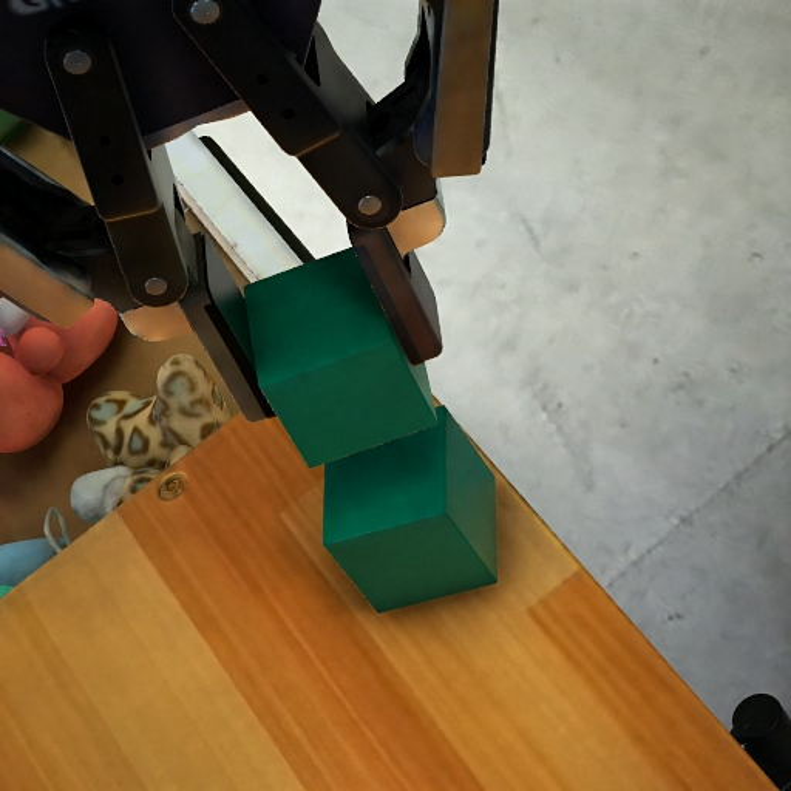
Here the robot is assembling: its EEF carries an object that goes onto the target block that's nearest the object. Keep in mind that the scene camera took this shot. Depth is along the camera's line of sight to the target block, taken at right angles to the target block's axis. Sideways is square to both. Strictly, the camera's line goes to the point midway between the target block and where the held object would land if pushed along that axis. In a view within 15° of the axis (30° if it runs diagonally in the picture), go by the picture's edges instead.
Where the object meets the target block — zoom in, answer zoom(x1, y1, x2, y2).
zoom(230, 250, 580, 600)
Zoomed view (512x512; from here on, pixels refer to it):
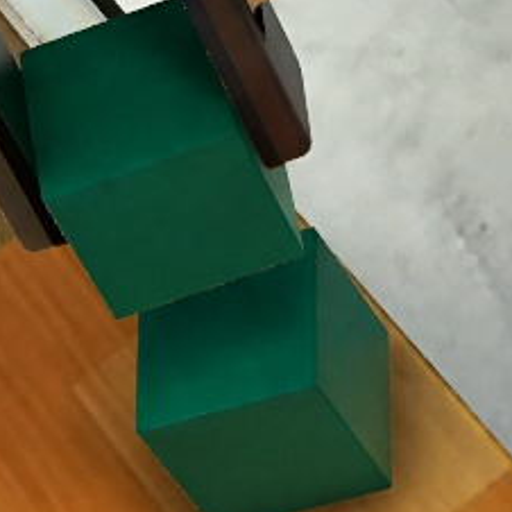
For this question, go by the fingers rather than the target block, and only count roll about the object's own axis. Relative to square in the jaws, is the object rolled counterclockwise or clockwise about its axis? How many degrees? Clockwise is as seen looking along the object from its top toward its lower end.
counterclockwise, 1°
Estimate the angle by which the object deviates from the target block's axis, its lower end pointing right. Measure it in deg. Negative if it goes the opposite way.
-5
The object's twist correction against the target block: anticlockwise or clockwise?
The twist correction is clockwise.
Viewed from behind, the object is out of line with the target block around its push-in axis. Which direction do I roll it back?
Clockwise
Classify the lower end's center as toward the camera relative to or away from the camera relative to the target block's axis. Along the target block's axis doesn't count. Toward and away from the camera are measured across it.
away
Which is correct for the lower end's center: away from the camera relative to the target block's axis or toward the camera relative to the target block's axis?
away
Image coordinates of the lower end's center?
(196, 215)
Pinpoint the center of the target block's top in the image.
(224, 327)
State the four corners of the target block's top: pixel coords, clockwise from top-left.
(136, 272), (315, 222), (316, 385), (132, 434)
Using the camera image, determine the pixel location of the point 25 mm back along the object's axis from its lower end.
(135, 107)
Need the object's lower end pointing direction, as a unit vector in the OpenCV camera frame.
[0.33, 0.60, 0.73]
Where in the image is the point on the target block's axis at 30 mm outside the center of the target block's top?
(136, 210)
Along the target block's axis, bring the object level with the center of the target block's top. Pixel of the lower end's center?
(253, 292)
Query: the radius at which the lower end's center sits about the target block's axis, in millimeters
6.8 mm
